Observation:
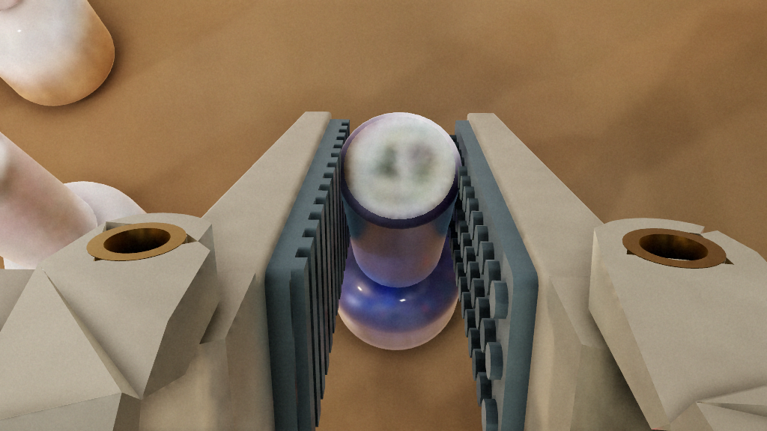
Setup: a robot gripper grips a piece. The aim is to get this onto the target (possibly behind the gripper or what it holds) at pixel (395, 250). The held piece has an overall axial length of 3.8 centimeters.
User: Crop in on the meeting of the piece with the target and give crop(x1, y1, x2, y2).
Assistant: crop(310, 100, 540, 330)
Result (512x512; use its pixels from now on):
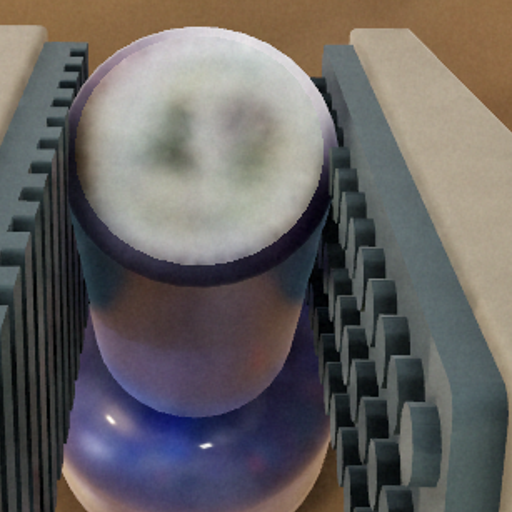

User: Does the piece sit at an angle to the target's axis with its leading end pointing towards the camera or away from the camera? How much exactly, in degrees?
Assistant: 1° away

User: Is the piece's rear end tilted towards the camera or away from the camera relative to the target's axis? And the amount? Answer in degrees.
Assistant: 1° towards

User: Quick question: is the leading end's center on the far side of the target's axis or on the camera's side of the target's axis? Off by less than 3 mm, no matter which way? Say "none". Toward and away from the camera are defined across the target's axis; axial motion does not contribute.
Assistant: none
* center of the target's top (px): (190, 335)
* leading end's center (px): (194, 322)
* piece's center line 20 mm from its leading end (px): (196, 244)
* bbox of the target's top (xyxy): [87, 239, 293, 436]
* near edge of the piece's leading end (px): (194, 420)
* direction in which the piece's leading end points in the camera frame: [0.01, 0.32, 0.95]
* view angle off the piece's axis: 16°
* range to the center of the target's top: 12.5 cm
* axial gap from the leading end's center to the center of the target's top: 5.4 mm
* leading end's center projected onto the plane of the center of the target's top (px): (194, 340)
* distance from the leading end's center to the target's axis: 0.6 mm
